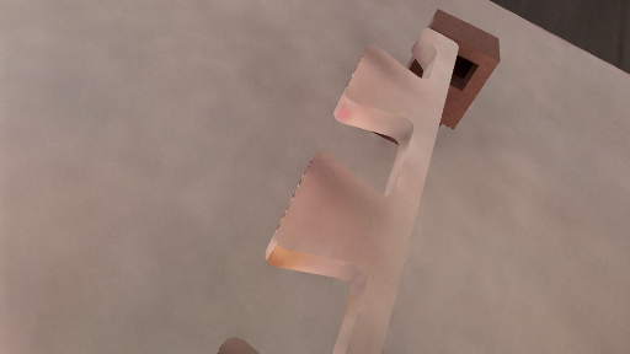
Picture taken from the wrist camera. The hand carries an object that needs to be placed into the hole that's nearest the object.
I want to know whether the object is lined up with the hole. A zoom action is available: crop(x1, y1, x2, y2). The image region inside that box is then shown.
crop(330, 0, 500, 170)
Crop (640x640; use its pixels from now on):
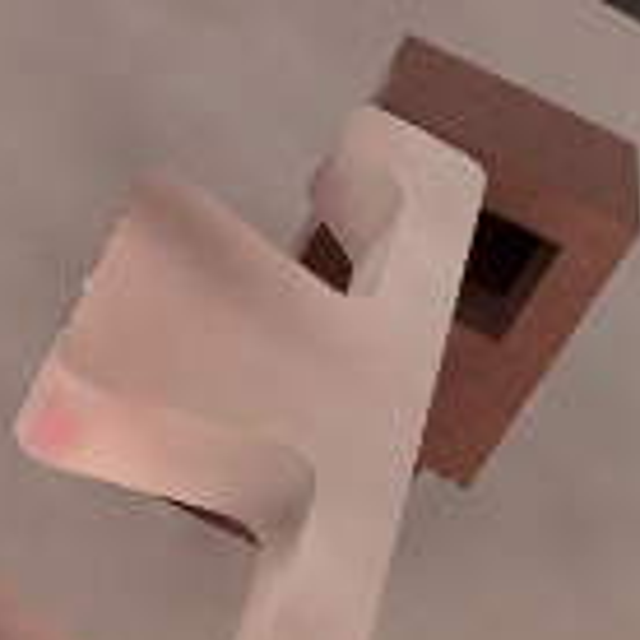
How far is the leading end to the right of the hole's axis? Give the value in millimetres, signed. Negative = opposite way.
-7.0
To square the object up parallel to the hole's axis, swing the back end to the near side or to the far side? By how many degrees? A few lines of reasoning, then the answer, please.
Leading end at (399, 169)
50 mm back along its center line: (282, 545)
If it were straight, that would be at (333, 396)
The difference has a component of 166.9 px to the far side
At about 13.26 px/mm, that's 166.9 / 13.26 = 12.6 mm
Its back end leans asin(12.6 / 50) = 15° that way, so its leading end points to the near side
Final answer: Near side, 15 degrees
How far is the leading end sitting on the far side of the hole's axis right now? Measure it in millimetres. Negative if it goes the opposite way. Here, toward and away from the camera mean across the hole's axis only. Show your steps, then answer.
Leading end at (399, 169), hole at (458, 259)
Gap along the axis ≈ 9.1 mm
Pushed straight in, it lands at (407, 139)
Its miss has a component of 111.0 px to the near side
Scale that way ≈ 10.62 px/mm
Offset = 111.0 / 10.62 = 10.5 mm
Final answer: -10.5
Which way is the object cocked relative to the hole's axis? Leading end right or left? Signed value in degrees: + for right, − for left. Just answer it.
2
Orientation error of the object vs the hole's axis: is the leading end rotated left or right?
Right
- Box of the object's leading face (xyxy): [314, 98, 487, 237]
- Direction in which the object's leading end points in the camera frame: [0.33, -0.71, 0.62]
